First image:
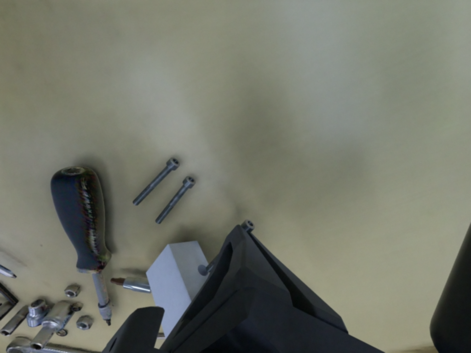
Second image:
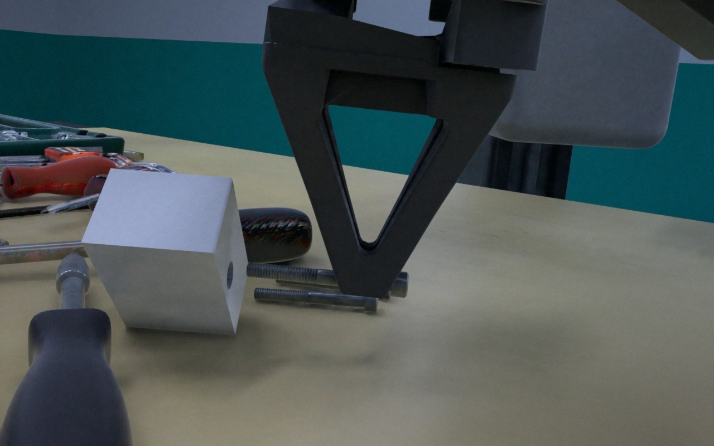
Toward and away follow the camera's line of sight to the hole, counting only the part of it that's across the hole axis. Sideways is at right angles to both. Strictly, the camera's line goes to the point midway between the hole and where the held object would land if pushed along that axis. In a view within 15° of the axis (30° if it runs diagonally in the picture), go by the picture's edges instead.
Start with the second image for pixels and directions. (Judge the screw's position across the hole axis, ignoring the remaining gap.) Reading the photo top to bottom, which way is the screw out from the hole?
Toward the top

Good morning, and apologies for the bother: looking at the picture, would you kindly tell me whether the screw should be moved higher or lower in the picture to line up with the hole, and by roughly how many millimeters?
Lower, by 2.3 mm

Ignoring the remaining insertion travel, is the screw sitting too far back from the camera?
No.

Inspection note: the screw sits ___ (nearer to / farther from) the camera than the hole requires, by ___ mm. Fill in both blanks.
Nearer to, 2.3 mm

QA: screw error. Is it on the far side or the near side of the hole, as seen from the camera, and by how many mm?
Near side, 2.3 mm
